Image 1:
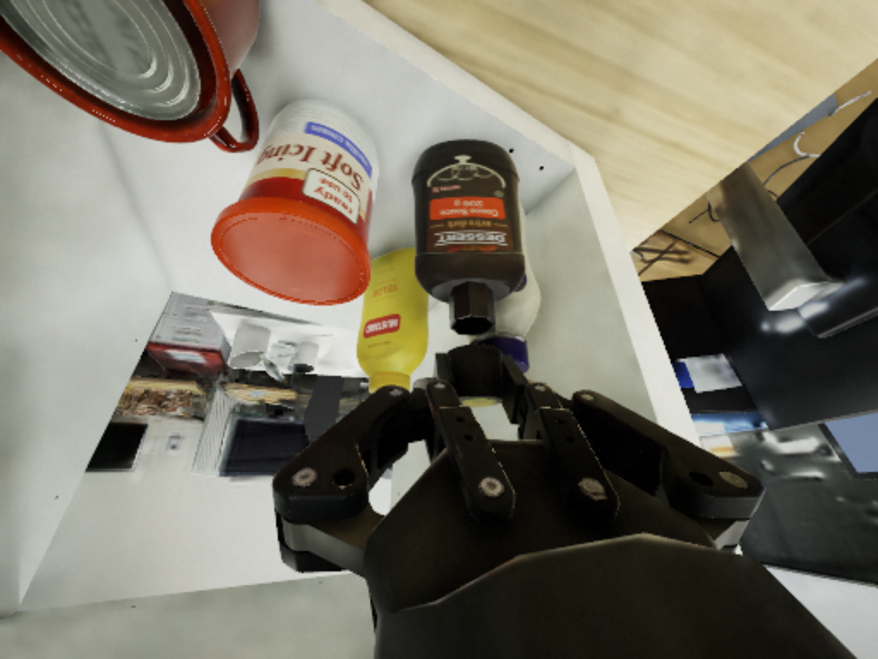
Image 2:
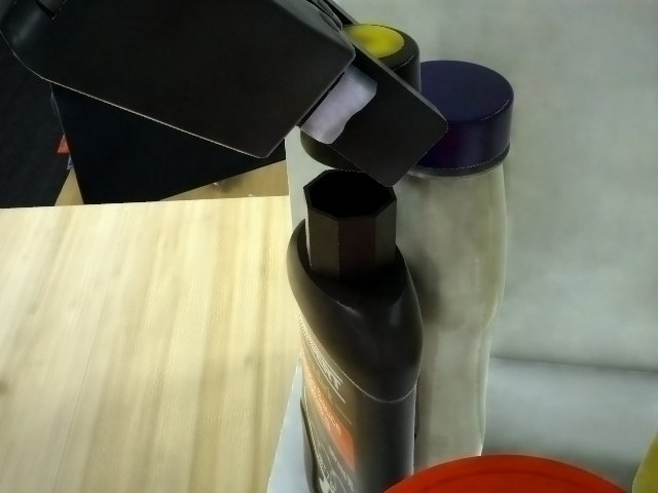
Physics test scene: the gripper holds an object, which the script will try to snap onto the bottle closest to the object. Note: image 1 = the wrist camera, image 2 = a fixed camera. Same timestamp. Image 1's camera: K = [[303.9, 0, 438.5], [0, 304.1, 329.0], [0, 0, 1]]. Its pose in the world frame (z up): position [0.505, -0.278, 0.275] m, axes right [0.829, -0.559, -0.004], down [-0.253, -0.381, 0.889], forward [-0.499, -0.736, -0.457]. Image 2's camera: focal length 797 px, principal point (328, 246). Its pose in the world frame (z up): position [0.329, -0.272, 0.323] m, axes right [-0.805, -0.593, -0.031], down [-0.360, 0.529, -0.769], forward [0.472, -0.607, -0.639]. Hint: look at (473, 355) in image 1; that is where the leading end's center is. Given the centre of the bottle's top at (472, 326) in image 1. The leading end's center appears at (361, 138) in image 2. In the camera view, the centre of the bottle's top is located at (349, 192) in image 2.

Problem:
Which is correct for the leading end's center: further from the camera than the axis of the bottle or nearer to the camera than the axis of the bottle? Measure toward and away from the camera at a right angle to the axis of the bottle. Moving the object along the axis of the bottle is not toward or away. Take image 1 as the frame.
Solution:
further

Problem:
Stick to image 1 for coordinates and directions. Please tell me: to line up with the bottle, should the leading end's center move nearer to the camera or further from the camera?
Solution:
nearer

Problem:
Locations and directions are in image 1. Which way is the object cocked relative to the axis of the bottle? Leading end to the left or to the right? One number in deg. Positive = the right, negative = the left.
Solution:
0

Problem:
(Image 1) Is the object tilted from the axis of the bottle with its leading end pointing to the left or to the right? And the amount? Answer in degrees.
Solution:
0°

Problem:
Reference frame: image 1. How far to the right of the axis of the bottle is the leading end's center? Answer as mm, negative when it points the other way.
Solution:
-0.4

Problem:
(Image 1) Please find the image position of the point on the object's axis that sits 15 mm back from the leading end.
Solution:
(474, 381)

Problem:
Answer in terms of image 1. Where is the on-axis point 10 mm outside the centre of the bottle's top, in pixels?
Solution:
(473, 341)

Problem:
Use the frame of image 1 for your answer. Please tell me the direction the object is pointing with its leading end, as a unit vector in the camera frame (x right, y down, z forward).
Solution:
[0.00, -0.90, 0.44]

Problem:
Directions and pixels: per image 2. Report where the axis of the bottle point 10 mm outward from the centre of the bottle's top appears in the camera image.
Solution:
(348, 162)

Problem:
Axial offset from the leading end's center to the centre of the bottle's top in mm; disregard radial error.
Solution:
16.6 mm

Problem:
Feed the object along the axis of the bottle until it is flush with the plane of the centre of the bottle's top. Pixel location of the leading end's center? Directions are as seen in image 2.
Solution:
(361, 189)

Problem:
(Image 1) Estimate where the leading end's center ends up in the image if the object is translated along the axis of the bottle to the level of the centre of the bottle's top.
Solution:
(472, 329)

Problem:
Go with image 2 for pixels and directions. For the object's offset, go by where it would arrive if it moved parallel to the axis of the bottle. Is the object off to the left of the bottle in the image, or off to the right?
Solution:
It's off to the right.
